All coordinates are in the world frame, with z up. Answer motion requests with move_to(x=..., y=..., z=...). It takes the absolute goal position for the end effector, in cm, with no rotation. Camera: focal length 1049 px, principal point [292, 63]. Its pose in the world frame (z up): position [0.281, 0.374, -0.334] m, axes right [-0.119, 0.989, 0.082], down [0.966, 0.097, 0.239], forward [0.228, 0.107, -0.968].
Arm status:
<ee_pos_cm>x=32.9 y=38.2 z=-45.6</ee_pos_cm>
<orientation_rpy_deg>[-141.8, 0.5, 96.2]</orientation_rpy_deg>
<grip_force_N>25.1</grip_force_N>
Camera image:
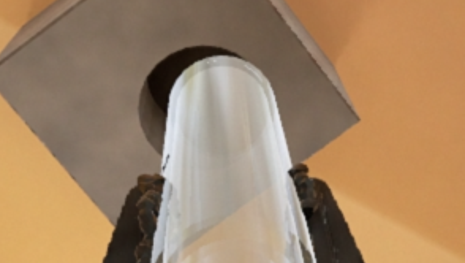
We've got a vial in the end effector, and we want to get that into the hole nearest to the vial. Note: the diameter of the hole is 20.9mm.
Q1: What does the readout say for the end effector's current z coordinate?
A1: -45.6 cm
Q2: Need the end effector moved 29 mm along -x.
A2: move_to(x=30.0, y=38.2, z=-45.6)
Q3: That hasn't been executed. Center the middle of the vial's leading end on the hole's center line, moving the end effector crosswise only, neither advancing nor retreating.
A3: move_to(x=33.0, y=37.9, z=-45.6)
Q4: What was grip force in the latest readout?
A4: 25.1 N
